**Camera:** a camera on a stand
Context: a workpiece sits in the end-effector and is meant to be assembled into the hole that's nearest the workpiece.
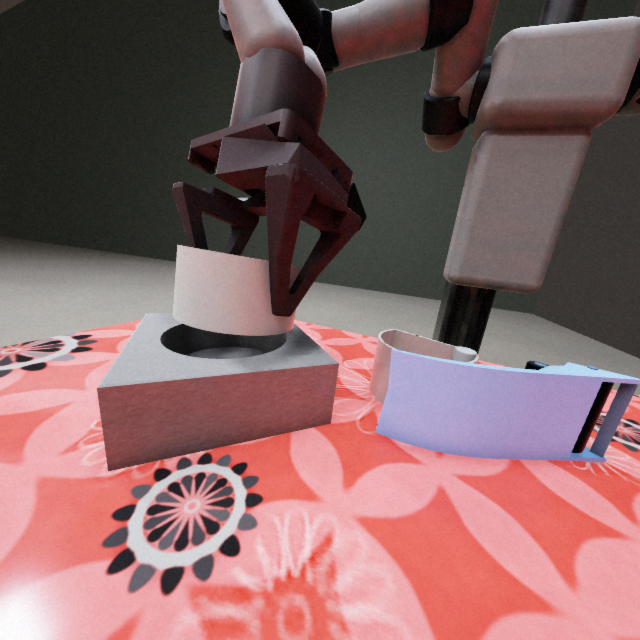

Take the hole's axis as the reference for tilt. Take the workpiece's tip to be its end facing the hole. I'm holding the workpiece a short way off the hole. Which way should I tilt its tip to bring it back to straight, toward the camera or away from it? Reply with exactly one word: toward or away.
away

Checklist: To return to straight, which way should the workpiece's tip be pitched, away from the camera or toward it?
The tip should be pitched 3° away from the camera.

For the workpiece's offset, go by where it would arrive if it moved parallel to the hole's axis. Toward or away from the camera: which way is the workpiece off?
Away from the camera

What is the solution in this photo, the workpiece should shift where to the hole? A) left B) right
A

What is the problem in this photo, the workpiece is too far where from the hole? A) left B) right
B

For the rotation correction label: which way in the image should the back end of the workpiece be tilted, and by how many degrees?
Left, 5°
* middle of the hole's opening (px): (228,334)
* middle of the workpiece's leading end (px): (237,318)
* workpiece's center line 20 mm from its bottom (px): (240,291)
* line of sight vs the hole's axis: 71°
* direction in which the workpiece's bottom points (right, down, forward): [-0.17, 0.97, 0.19]
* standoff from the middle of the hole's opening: 10.9 mm
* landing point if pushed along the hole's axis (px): (237,332)
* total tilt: 6°
